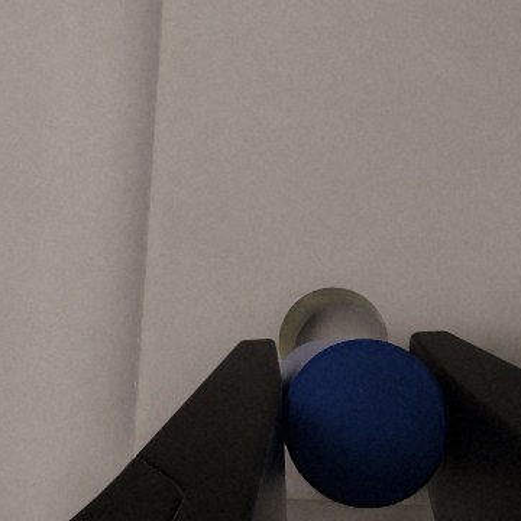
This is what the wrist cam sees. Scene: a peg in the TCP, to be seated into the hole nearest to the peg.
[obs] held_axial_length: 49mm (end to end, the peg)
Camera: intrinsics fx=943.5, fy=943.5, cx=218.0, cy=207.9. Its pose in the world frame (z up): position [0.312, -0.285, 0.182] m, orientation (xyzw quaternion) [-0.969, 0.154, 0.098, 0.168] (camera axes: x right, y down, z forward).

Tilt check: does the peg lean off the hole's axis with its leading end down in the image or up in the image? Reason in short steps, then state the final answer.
Leading end at (325, 394)
30 mm back along its center line: (346, 409)
If it were straight, that would be at (290, 365)
The difference has a component of 43.7 px down in the image
At about 8.67 px/mm, that's 43.7 / 8.67 = 5.0 mm
Its top leans asin(5.0 / 30) = 10° that way, so its leading end points up in the image
So: up
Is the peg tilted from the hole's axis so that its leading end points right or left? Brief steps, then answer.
Leading end at (325, 394)
30 mm back along its center line: (346, 409)
If it were straight, that would be at (290, 365)
The difference has a component of 53.1 px right
At about 8.54 px/mm, that's 53.1 / 8.54 = 6.2 mm
Its top leans asin(6.2 / 30) = 12° that way, so its leading end points left
So: left
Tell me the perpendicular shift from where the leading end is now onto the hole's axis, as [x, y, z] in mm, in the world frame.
[3.0, 8.5, 0.0]
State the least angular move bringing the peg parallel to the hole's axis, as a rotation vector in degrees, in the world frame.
[-13, -9, 0]
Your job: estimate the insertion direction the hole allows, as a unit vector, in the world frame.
[0.00, 0.00, -1.00]
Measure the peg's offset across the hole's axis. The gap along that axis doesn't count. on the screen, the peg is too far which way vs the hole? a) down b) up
a
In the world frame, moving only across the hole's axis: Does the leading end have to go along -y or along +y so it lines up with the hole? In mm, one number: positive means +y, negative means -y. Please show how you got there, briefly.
Move right ≈ 0.5 mm, along [0.96, -0.27, 0.00]
Move down in the image ≈ -9.0 mm, along [-0.27, -0.96, 0.00]
y: 0.5 × -0.27 + -9.0 × -0.96 = 8.5 mm
So: 8.5
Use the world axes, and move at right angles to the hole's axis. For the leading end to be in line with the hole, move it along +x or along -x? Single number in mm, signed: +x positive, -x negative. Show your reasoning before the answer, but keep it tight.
Move right ≈ 0.5 mm, along [0.96, -0.27, 0.00]
Move down in the image ≈ -9.0 mm, along [-0.27, -0.96, 0.00]
x: 0.5 × 0.96 + -9.0 × -0.27 = 2.9 mm
So: 2.9
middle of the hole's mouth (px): (332, 340)
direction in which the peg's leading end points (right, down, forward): [0.03, 0.14, 0.99]
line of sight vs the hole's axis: 12°
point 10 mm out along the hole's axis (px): (323, 329)
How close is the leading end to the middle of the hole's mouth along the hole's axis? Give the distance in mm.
Hard to tell from nearly end-on: about 0 to 11 mm. A side view would help.
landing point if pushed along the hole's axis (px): (331, 399)
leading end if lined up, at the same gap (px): (327, 333)
